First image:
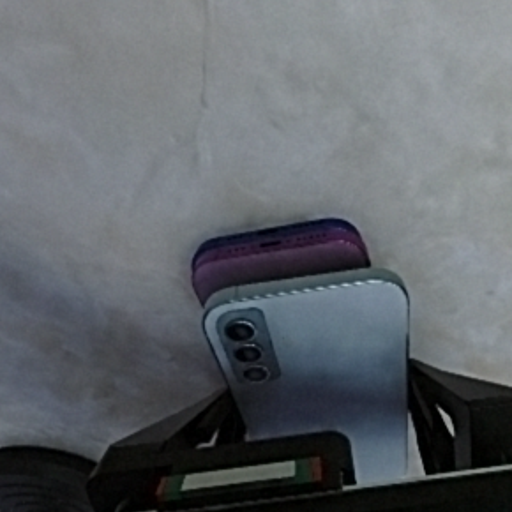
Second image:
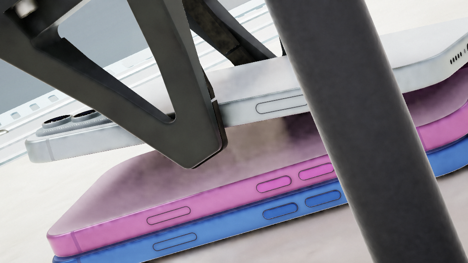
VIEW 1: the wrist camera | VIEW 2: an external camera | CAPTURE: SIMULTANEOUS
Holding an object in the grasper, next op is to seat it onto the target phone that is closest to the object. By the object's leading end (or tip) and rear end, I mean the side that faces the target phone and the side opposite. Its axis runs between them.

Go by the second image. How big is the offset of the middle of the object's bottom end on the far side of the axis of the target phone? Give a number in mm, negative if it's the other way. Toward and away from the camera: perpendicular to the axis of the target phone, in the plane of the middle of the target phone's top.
5

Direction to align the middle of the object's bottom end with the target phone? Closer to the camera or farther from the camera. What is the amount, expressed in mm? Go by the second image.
Closer, 5 mm

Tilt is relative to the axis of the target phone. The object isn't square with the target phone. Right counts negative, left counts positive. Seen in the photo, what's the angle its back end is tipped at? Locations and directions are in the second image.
-7°

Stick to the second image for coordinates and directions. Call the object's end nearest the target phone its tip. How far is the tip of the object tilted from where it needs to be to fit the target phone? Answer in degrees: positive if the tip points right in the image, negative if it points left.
-7°

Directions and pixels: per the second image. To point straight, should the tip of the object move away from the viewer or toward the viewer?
away

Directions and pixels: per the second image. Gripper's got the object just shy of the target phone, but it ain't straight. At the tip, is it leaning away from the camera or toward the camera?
Toward

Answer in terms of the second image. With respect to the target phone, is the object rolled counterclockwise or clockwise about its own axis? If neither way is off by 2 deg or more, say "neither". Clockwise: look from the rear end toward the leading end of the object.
Clockwise
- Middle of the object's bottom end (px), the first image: [324, 400]
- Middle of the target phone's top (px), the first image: [313, 380]
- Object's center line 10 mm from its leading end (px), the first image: [326, 420]
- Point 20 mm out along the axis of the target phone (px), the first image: [310, 416]
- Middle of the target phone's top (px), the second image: [267, 140]
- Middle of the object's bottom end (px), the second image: [259, 101]
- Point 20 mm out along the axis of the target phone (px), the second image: [243, 84]
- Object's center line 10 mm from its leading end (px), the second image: [251, 72]
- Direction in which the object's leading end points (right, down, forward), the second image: [0.27, 0.95, 0.17]
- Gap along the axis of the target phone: 12 mm
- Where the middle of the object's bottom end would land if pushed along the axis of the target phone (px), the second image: [273, 134]
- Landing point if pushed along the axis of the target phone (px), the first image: [325, 379]

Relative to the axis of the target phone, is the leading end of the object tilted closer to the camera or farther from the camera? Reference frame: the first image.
Closer
